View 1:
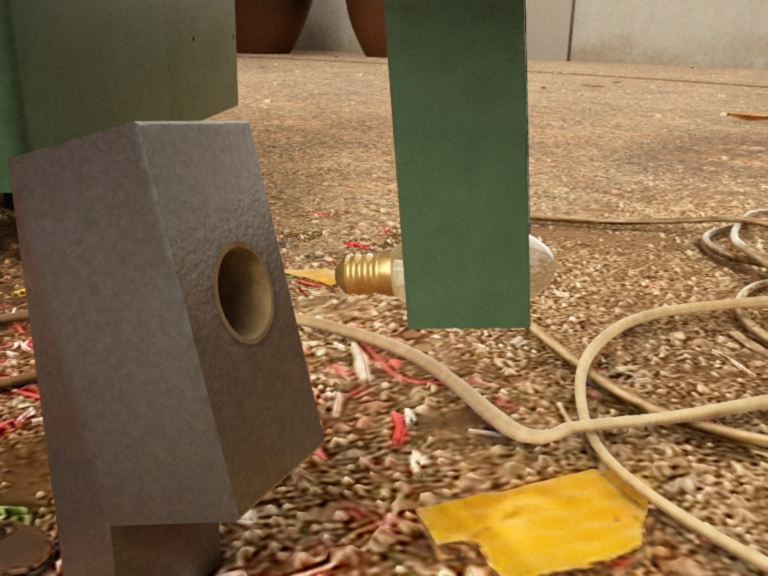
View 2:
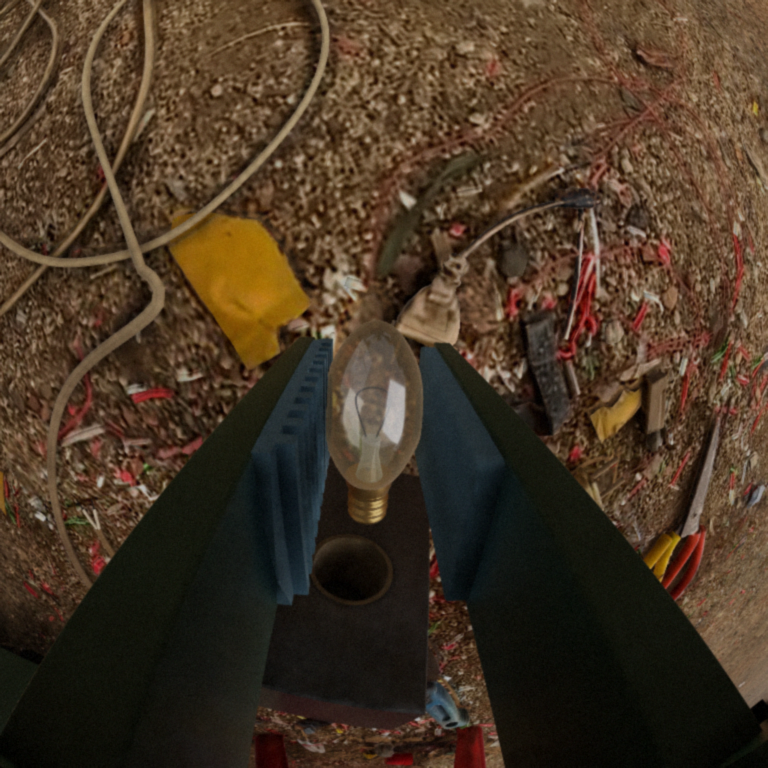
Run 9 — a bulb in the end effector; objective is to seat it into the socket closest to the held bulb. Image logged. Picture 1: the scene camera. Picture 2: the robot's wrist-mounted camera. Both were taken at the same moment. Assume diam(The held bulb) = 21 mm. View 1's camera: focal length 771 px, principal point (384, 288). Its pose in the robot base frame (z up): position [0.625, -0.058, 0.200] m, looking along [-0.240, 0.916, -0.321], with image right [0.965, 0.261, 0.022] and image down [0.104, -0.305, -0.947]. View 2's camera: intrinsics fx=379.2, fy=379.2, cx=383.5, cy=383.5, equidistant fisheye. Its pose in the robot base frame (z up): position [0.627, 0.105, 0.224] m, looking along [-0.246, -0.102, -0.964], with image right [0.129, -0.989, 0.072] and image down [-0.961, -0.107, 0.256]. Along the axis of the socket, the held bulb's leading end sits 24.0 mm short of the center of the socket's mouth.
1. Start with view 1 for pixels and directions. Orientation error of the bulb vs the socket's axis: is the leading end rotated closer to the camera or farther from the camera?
closer
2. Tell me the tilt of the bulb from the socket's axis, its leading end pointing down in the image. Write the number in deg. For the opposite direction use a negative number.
-7
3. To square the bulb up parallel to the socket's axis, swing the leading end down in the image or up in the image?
down
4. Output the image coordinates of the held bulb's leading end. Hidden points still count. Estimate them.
(336, 275)
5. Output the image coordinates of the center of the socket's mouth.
(245, 292)
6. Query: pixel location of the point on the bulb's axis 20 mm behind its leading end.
(425, 271)
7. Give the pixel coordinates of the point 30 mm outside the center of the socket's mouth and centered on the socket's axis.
(360, 272)
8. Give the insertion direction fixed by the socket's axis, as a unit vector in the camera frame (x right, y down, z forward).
[-0.91, 0.15, 0.39]
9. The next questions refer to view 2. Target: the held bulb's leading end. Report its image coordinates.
(366, 519)
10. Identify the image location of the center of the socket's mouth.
(351, 567)
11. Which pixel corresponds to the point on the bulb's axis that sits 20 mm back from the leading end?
(370, 450)
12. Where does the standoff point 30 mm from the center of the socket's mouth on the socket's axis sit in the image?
(372, 502)
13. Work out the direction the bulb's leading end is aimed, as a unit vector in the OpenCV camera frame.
[-0.07, 0.92, 0.37]
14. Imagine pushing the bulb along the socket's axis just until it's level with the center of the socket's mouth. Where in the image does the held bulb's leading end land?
(350, 568)
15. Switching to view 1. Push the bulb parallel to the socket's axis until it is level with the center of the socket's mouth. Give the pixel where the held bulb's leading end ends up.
(245, 291)
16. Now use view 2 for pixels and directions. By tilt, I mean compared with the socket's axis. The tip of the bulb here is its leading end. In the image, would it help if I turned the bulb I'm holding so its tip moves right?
No
